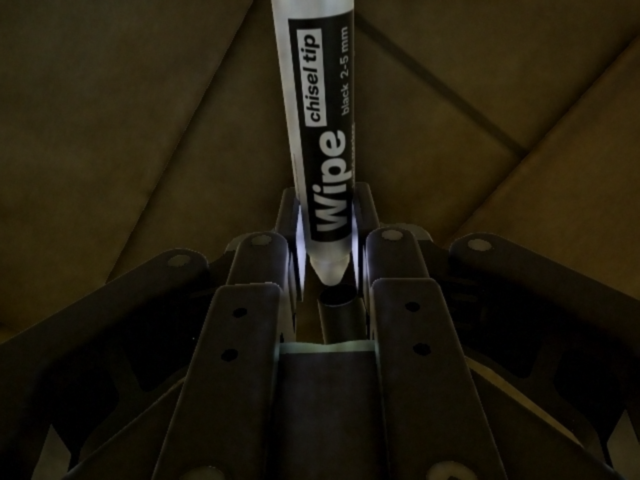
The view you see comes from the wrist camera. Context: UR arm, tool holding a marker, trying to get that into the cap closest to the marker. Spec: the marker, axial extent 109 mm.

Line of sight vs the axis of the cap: 59 degrees

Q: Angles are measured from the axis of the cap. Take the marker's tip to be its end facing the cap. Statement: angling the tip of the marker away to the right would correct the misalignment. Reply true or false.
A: true

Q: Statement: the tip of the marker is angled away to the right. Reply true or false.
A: false
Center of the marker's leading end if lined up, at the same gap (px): (335, 283)

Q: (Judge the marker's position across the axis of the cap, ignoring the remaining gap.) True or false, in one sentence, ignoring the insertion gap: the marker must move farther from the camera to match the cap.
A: False, it must not move farther from the camera.

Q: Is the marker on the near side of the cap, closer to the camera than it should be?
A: No
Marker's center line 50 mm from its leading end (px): (323, 162)

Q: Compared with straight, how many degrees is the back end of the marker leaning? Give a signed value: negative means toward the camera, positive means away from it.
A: -19°
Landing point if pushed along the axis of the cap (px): (333, 289)
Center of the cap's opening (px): (338, 294)
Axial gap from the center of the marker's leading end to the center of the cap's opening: 5.0 mm

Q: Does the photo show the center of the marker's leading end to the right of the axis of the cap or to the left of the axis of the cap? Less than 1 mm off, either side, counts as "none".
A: Left
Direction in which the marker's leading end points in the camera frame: [0.06, 0.75, 0.65]
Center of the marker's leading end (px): (331, 277)
